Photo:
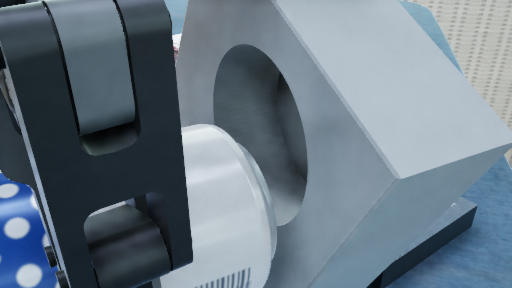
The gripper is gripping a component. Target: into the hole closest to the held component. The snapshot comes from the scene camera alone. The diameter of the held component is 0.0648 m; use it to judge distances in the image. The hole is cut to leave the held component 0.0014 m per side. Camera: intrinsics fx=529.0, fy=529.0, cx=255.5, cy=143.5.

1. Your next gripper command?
Shift the component 23 mm up in the image and 7 mm towards the camera. Then guide it straight in.
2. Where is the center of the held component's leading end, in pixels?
[242, 204]
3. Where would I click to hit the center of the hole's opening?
[254, 136]
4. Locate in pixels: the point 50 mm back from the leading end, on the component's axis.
[109, 244]
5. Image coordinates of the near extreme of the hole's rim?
[300, 118]
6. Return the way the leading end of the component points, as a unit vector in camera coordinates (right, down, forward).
[0.86, -0.21, 0.46]
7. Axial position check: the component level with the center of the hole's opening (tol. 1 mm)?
No
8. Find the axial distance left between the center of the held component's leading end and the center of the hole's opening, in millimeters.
8 mm
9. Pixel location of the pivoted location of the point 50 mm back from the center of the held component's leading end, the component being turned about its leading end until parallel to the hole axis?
[109, 244]
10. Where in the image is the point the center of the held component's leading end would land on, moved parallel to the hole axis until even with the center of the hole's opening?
[261, 198]
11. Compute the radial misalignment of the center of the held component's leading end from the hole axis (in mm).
24 mm
